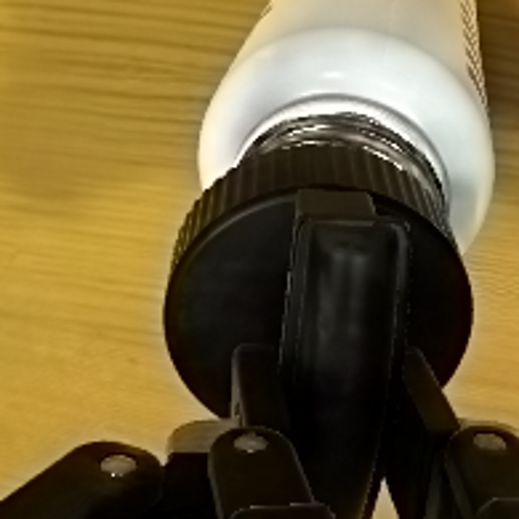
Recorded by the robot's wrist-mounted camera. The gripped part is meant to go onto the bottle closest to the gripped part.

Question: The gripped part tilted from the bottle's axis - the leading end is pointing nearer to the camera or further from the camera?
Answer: further
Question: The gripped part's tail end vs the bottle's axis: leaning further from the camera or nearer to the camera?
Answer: nearer
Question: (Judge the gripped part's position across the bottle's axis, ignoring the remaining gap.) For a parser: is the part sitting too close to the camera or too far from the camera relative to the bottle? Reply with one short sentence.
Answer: It is too close to the camera.
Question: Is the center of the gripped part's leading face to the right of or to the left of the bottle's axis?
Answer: left
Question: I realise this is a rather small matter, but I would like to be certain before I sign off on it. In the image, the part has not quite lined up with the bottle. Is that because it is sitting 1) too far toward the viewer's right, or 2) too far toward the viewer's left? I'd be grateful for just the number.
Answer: 2
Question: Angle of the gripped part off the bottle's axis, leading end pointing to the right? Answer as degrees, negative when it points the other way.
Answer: -10
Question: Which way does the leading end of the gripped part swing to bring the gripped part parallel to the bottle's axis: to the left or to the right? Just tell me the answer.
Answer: right
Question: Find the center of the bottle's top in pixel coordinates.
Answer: (330, 238)
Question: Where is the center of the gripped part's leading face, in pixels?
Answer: (314, 275)
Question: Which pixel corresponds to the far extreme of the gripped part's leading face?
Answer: (287, 386)
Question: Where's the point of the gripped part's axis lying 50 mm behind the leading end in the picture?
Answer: (326, 412)
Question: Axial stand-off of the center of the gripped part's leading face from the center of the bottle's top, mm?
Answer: 28.7 mm
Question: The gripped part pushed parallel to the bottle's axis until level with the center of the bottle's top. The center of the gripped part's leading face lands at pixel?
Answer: (329, 215)
